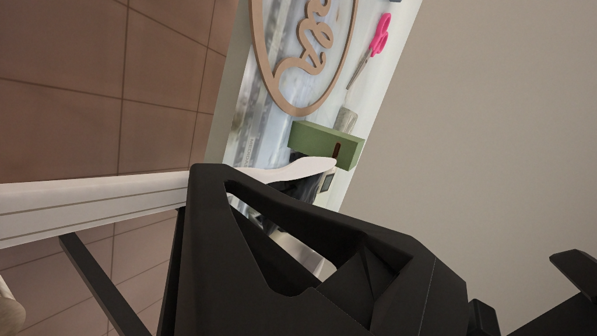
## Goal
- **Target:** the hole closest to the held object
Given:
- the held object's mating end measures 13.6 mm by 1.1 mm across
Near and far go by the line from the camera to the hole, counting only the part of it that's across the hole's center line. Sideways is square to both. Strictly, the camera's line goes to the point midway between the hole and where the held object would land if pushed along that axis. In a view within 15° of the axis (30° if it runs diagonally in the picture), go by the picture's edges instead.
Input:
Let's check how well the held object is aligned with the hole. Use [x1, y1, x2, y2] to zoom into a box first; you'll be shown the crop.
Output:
[290, 110, 390, 210]
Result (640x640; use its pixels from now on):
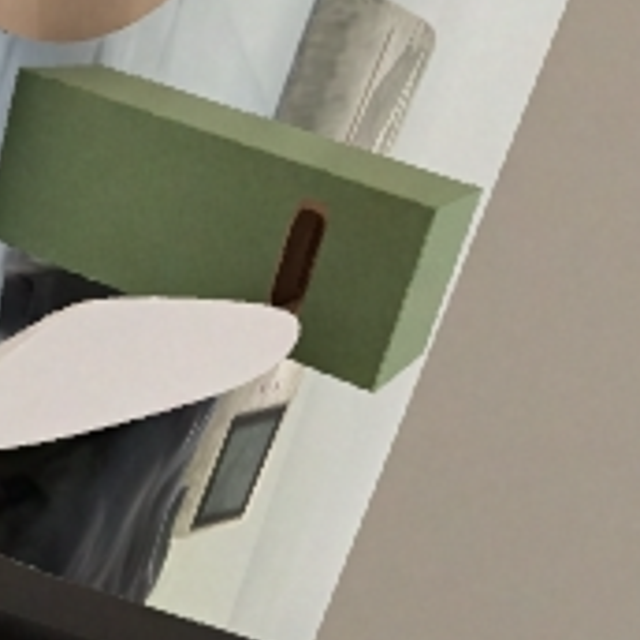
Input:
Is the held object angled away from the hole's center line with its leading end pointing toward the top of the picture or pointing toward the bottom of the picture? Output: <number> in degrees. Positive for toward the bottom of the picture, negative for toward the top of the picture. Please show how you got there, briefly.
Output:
Leading end at (290, 344)
50 mm back along its center line: (121, 366)
If it were straight, that would be at (143, 429)
The difference has a component of 65.7 px toward the top of the picture
At about 8.62 px/mm, that's 65.7 / 8.62 = 7.6 mm
Its tail end leans asin(7.6 / 50) = 9° that way, so its leading end points toward the bottom of the picture
Final answer: +9
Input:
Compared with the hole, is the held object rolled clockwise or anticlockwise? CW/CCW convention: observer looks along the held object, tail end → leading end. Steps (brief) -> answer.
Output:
Across its leading end, its midline runs from (279, 361) to (301, 326)
Matched to the hole, that would run from (283, 364) to (297, 324)
So it's rolled about 13° clockwise
Final answer: Clockwise
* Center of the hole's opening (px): (296, 263)
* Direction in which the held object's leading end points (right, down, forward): [0.55, -0.07, 0.83]
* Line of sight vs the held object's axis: 23°
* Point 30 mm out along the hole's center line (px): (223, 294)
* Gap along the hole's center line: 15.1 mm
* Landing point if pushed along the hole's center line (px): (322, 325)
